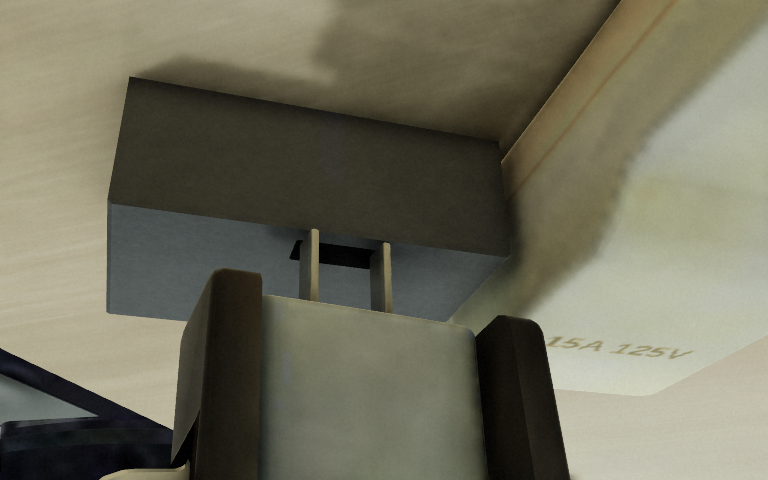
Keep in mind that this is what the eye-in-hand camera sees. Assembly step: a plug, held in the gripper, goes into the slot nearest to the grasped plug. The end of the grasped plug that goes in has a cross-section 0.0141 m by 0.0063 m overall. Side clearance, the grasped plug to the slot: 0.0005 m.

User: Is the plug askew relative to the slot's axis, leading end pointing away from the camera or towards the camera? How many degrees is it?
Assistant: 0°

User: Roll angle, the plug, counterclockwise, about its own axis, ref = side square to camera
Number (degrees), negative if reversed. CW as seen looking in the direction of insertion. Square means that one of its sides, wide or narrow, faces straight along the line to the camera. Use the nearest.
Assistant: -23

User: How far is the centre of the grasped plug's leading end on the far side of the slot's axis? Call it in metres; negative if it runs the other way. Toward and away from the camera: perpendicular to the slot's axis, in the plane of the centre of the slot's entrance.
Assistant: -0.006

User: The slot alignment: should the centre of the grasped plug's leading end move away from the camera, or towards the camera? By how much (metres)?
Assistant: Away, 0.006 m

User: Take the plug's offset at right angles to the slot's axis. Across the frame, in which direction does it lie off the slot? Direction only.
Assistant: right

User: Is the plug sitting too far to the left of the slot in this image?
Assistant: No

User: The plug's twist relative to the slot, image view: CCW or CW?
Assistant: CW

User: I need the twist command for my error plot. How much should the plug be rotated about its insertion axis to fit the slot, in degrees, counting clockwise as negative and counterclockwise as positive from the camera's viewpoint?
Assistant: 8°

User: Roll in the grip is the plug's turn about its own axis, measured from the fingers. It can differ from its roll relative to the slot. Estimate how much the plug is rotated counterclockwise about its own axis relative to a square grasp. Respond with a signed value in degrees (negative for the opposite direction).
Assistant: -2

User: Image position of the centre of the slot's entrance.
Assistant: (335, 255)

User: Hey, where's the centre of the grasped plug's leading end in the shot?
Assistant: (345, 243)

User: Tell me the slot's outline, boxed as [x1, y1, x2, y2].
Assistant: [288, 239, 383, 269]

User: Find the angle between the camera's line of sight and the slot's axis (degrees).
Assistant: 62°

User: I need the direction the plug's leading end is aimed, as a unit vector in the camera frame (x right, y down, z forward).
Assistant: [-0.03, -0.88, 0.48]

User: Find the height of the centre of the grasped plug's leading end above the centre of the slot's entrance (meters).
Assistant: 0.001 m

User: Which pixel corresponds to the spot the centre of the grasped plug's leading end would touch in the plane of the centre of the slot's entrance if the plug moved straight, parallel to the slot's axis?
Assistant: (345, 238)

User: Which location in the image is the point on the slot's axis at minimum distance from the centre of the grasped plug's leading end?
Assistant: (335, 260)
